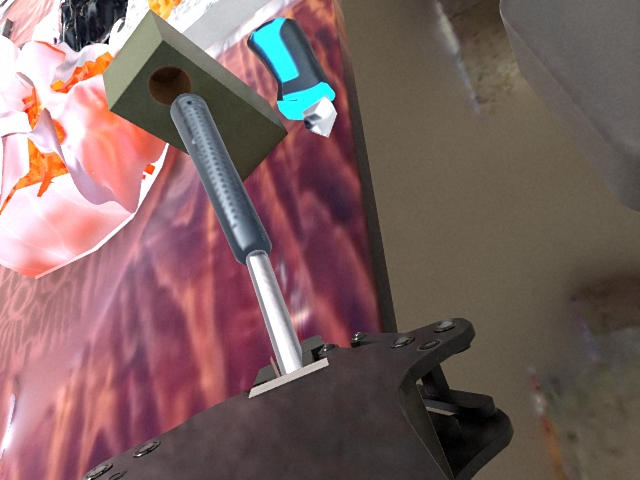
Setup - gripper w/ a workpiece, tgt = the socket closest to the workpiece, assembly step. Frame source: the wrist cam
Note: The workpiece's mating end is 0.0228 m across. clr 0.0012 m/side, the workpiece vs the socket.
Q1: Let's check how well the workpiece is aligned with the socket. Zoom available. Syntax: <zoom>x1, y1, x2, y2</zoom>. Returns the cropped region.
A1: <zoom>130, 40, 270, 180</zoom>
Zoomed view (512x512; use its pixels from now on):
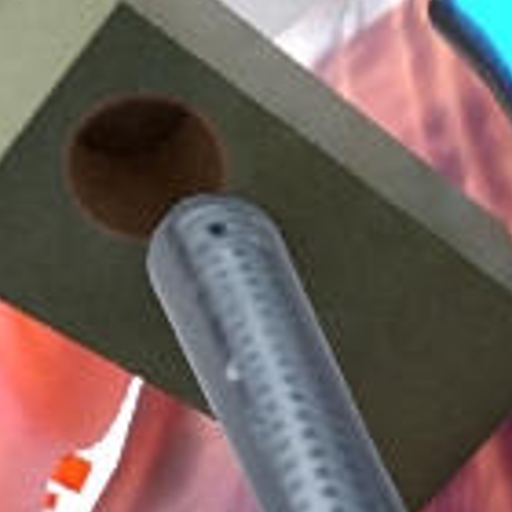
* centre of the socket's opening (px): (147, 169)
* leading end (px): (204, 232)
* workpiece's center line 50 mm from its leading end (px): (266, 385)
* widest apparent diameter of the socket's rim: 156 px
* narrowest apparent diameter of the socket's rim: 140 px
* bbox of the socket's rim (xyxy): [68, 96, 223, 237]
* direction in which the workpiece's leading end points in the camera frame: [-0.38, -0.67, 0.64]
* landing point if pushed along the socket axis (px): (201, 223)
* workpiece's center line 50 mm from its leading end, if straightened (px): (267, 390)
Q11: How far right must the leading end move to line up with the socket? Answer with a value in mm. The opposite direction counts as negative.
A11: -5
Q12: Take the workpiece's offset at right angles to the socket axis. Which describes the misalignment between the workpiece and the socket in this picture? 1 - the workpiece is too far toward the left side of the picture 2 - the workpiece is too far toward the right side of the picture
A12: 2
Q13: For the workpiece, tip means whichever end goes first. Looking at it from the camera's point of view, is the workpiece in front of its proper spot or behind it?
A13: behind
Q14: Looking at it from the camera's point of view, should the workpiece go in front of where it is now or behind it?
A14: front
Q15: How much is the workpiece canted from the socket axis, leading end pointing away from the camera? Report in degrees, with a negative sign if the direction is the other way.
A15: 1
